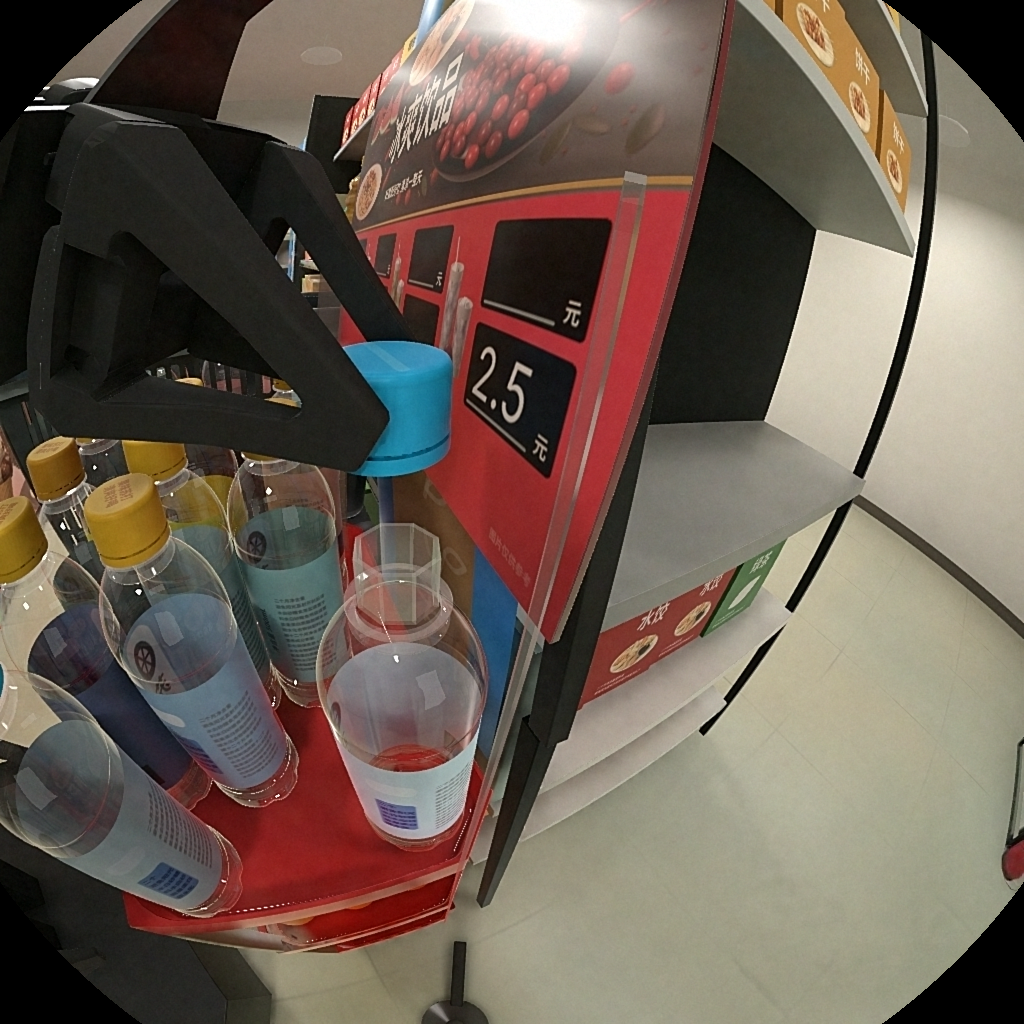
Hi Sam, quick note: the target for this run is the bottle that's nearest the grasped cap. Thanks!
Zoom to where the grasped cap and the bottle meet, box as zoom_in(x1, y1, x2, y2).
zoom_in(180, 260, 540, 620)
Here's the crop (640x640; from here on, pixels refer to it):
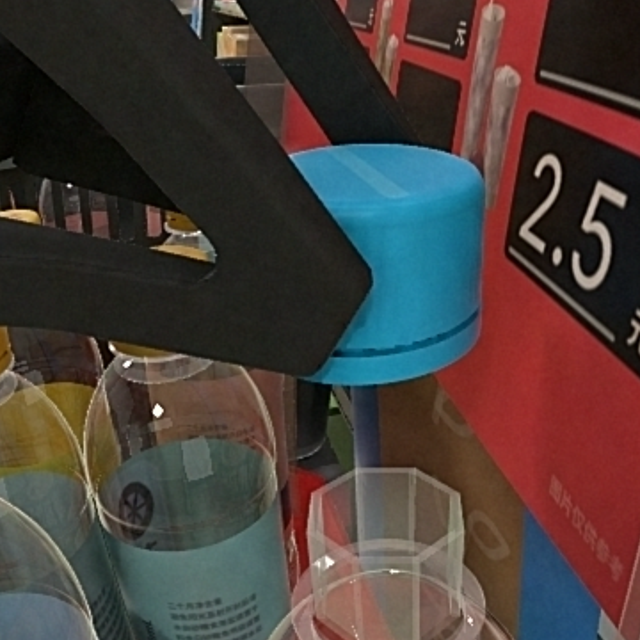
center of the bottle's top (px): [385, 512]
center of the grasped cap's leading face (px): [365, 324]
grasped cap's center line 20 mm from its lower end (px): [362, 173]
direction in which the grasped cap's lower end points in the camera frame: [-0.11, 0.81, 0.58]
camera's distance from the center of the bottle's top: 11.4 cm
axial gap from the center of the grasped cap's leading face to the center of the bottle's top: 29 mm
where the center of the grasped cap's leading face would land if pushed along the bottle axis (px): [367, 506]
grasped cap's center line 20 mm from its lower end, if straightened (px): [371, 171]

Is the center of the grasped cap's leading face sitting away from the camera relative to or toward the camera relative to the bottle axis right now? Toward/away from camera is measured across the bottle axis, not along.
away

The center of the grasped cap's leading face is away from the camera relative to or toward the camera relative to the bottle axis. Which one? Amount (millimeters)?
away, 1 mm

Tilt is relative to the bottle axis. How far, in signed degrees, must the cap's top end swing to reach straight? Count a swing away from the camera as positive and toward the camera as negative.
+3°
